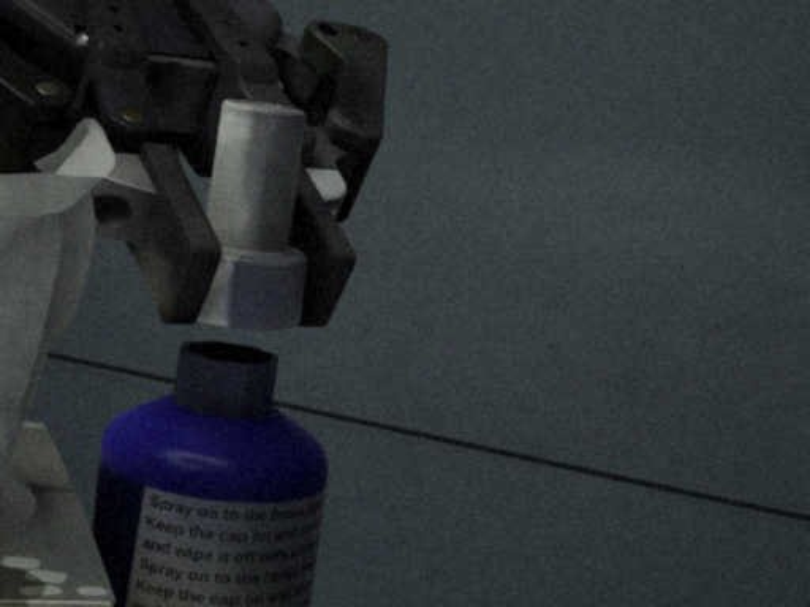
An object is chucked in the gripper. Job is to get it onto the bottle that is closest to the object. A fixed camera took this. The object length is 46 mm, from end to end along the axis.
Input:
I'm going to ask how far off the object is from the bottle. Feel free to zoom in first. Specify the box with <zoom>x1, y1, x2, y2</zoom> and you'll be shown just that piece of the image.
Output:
<zoom>0, 30, 450, 480</zoom>
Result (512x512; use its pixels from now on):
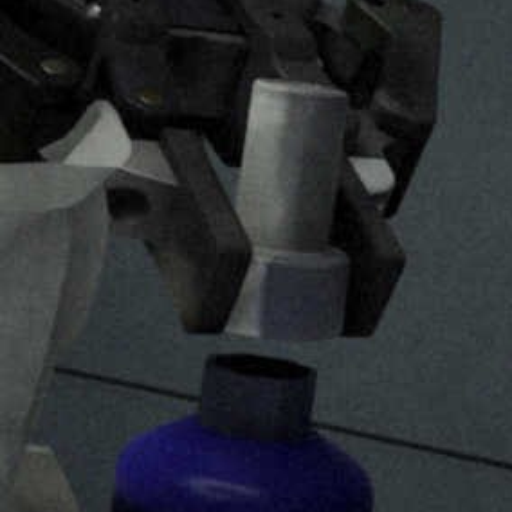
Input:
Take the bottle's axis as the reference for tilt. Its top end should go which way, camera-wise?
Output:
Away from the camera.
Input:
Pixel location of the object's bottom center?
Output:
(268, 322)
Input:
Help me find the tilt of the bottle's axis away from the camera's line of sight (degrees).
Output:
78°
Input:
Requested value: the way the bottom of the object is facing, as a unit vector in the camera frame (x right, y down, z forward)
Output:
[-0.16, 0.97, 0.20]
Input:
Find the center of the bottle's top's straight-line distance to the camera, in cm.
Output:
34.2 cm
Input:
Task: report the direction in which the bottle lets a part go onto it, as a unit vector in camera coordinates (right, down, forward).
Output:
[-0.16, 0.97, 0.16]
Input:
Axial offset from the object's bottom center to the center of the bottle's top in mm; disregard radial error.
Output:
8.8 mm
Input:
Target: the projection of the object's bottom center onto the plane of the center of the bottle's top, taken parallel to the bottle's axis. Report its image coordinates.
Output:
(262, 366)
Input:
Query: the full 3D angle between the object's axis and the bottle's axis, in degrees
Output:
2°
